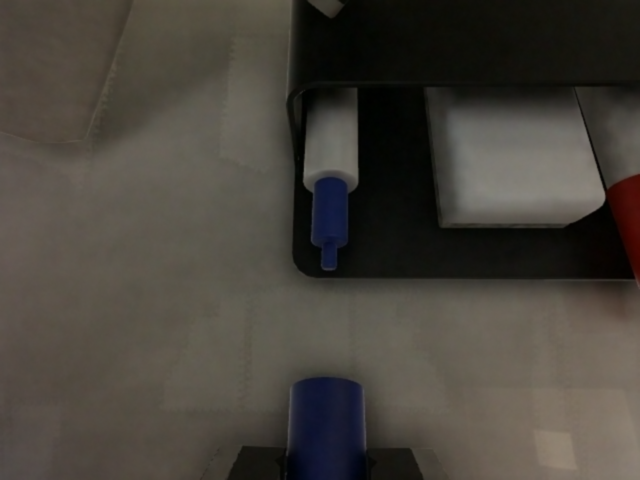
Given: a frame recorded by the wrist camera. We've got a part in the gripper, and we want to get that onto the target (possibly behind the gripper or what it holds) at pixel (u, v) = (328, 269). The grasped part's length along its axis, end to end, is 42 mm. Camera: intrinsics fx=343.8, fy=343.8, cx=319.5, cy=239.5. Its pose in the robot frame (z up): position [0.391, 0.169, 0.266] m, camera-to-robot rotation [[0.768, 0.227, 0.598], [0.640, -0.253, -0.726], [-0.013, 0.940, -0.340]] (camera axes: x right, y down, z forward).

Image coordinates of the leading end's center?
(327, 390)
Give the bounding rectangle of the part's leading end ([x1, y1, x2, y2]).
[290, 376, 363, 401]
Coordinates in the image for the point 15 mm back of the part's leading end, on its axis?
(326, 457)
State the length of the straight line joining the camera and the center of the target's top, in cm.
10.1 cm
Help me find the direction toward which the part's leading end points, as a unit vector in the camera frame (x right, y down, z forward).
[0.02, -0.75, 0.66]
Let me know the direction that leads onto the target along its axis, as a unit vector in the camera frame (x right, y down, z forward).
[0.01, -0.94, 0.34]
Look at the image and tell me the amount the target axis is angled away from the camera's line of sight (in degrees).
75.0 degrees
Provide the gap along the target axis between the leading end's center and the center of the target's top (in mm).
32.4 mm
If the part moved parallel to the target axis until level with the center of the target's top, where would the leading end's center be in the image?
(327, 269)
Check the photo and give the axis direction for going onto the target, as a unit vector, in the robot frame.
[0.00, 0.00, -1.00]
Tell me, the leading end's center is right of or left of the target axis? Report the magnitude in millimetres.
left, 0.3 mm
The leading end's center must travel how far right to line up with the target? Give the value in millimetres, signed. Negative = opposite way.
+0.3
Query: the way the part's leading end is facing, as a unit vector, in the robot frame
[0.24, -0.28, -0.93]
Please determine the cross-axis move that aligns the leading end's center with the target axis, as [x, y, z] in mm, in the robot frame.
[0.3, 0.2, 0.0]
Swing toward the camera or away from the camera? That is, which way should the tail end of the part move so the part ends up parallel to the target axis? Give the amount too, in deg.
away, 21.6 degrees
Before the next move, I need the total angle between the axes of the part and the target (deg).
21.6 degrees
